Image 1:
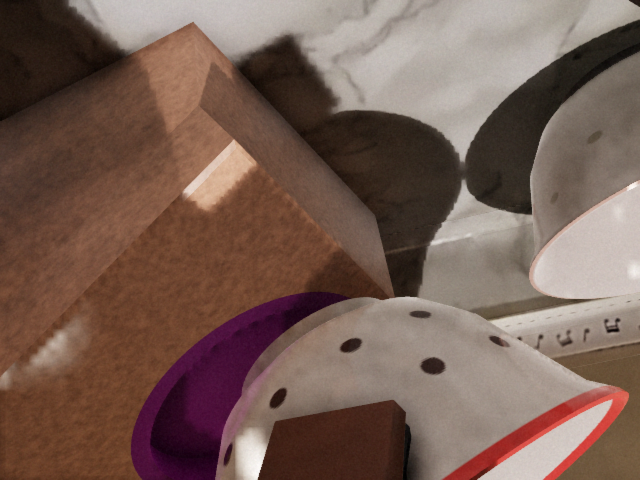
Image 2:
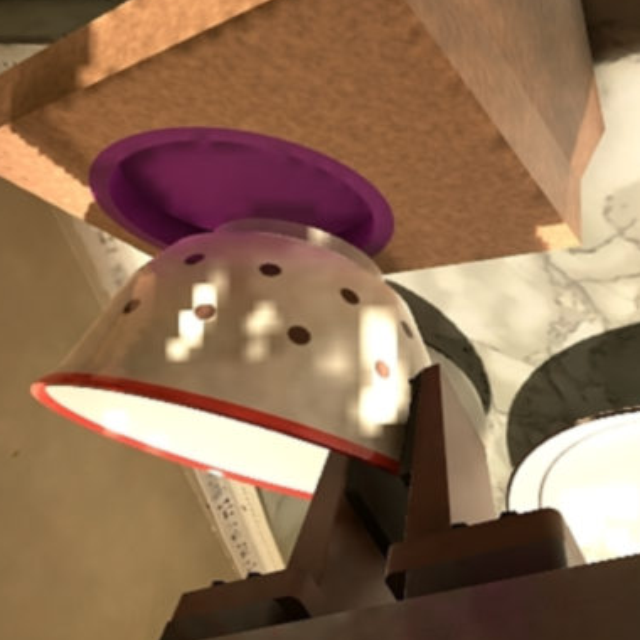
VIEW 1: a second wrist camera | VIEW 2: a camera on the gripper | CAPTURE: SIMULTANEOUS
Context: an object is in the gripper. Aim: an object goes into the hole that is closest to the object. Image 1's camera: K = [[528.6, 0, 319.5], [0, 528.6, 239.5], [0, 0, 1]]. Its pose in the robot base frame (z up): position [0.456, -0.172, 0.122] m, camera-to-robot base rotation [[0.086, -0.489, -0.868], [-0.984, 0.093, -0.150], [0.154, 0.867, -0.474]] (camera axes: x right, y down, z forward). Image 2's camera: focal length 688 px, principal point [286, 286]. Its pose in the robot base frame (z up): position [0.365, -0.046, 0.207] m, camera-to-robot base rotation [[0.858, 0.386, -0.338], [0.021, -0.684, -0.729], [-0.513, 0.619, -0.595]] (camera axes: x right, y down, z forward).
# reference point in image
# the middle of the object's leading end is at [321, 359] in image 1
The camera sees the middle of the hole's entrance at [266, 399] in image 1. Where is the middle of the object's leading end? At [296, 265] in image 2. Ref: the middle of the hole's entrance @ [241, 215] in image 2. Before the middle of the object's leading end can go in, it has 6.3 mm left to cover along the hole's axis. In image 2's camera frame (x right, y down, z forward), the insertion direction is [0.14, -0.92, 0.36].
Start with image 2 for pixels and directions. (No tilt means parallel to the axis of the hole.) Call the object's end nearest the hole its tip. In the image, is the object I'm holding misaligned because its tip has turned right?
Yes
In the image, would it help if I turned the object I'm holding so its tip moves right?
No
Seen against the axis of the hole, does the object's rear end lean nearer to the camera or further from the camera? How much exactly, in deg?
1° nearer
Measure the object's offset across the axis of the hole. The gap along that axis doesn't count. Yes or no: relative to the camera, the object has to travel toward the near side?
Yes
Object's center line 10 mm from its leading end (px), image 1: [337, 385]
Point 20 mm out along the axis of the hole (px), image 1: [297, 448]
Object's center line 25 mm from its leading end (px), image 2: [274, 340]
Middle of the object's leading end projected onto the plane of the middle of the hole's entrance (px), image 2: [298, 246]
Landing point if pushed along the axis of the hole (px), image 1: [310, 346]
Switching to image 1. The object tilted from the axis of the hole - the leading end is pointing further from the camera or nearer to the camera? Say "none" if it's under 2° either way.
Nearer
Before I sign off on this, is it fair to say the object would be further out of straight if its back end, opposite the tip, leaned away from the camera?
Yes
